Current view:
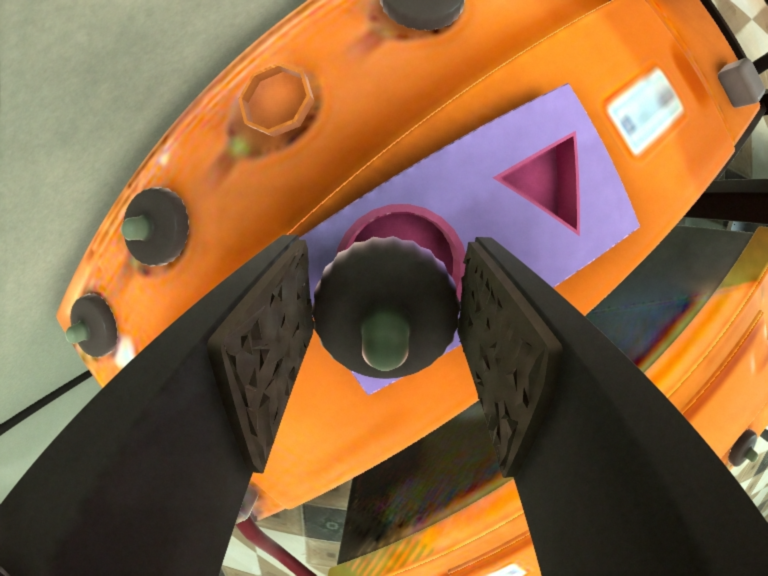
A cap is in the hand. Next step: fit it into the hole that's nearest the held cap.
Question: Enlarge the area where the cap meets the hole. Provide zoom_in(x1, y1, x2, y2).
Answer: zoom_in(230, 180, 510, 460)
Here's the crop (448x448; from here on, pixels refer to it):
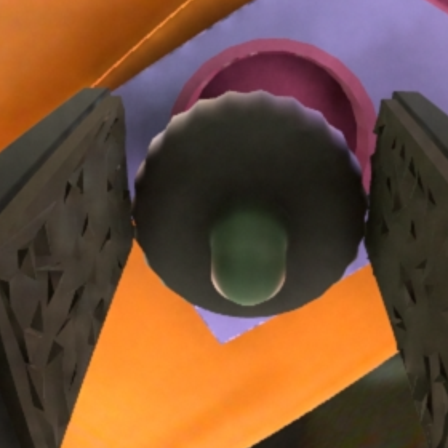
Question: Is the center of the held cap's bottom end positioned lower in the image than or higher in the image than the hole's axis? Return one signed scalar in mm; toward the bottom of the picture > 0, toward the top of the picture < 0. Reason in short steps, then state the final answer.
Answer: Leading end at (249, 197), hole at (273, 147)
Gap along the axis ≈ 22.7 mm
Pushed straight in, it lands at (253, 169)
Its miss has a component of 22.9 px toward the bottom of the picture
Scale that way ≈ 4.95 px/mm
Offset = 22.9 / 4.95 = 4.6 mm
Answer: +4.6
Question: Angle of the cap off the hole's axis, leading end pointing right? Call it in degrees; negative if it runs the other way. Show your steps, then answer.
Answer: Leading end at (249, 197)
20 mm back along its center line: (248, 265)
If it were straight, that would be at (244, 237)
The difference has a component of 3.8 px right
At about 7.98 px/mm, that's 3.8 / 7.98 = 0.5 mm
Its tail end leans asin(0.5 / 20) = 1° that way, so its leading end points left
Answer: -1
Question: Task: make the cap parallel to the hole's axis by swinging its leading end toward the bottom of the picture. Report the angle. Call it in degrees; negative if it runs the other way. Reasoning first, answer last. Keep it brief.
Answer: Leading end at (249, 197)
20 mm back along its center line: (248, 265)
If it were straight, that would be at (244, 237)
The difference has a component of 29.4 px toward the bottom of the picture
At about 7.49 px/mm, that's 29.4 / 7.49 = 3.9 mm
Its tail end leans asin(3.9 / 20) = 11° that way, so its leading end points toward the top of the picture
Answer: +11
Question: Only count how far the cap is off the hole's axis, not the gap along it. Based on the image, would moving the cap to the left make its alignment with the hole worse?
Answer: Yes
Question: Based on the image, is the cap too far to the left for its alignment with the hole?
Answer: Yes
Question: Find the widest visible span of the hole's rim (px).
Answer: 191
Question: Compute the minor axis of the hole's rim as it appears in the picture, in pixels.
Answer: 188
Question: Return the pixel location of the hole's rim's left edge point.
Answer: (178, 146)
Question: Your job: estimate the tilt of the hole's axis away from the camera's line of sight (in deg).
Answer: 9
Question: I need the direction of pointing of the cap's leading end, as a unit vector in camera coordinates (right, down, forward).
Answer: [0.02, -0.39, 0.92]
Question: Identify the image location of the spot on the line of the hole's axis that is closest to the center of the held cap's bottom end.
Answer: (274, 169)
